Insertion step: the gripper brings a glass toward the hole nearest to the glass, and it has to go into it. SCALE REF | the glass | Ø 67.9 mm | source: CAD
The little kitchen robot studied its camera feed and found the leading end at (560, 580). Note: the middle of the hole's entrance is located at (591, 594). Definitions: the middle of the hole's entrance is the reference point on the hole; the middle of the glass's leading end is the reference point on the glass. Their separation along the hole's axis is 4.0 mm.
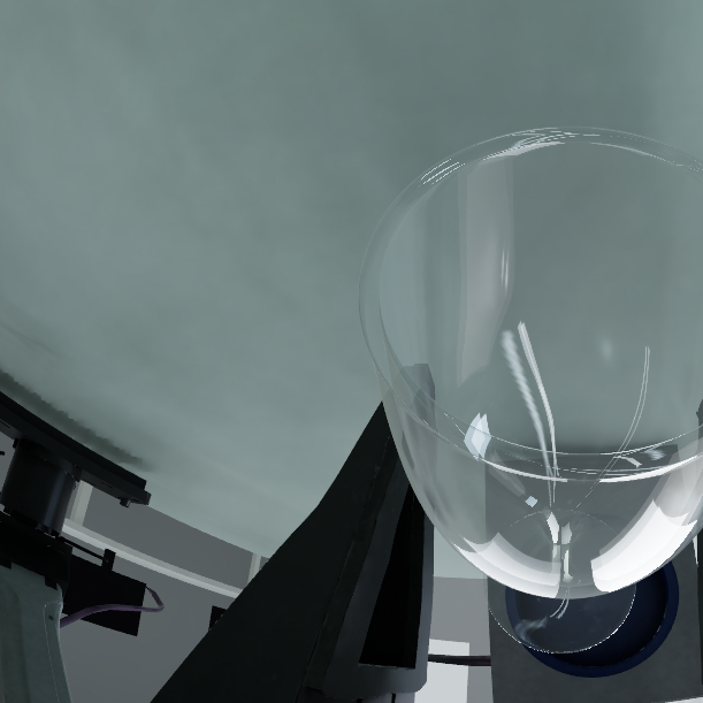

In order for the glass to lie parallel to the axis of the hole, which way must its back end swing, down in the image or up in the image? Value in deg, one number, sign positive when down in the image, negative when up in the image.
+1
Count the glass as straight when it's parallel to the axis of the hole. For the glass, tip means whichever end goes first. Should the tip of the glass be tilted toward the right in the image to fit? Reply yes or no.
yes
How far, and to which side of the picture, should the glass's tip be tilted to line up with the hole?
6° to the right
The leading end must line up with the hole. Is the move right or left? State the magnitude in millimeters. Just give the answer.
right, 14.0 mm
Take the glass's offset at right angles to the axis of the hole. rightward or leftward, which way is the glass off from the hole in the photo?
leftward
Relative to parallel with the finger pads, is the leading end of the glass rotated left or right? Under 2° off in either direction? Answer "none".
none
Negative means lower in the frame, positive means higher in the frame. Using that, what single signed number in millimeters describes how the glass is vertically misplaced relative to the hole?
+5.8 mm
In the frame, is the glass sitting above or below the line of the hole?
Above
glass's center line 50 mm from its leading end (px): (561, 560)
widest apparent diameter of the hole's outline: 153 px
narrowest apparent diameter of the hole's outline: 144 px
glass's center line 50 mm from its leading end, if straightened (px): (547, 561)
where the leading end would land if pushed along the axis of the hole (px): (560, 581)
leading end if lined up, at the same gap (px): (591, 593)
